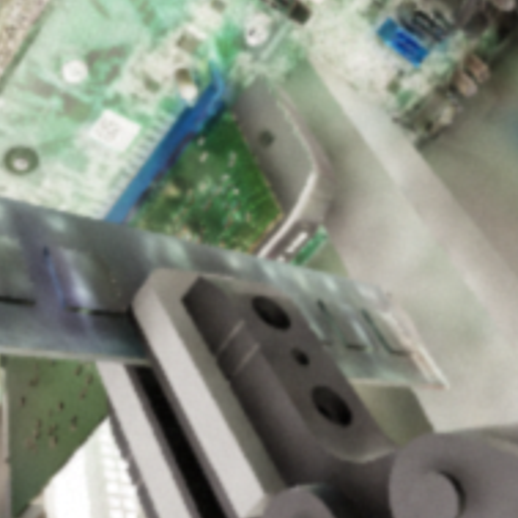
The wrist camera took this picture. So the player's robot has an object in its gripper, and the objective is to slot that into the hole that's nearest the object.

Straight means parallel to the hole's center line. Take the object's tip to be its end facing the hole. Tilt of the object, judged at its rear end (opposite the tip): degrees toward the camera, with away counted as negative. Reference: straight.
7°
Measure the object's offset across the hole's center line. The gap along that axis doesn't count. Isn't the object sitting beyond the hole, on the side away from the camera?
No
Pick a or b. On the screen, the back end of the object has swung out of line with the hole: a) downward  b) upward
a
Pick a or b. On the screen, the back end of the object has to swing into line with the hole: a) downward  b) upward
b
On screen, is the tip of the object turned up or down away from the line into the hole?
up
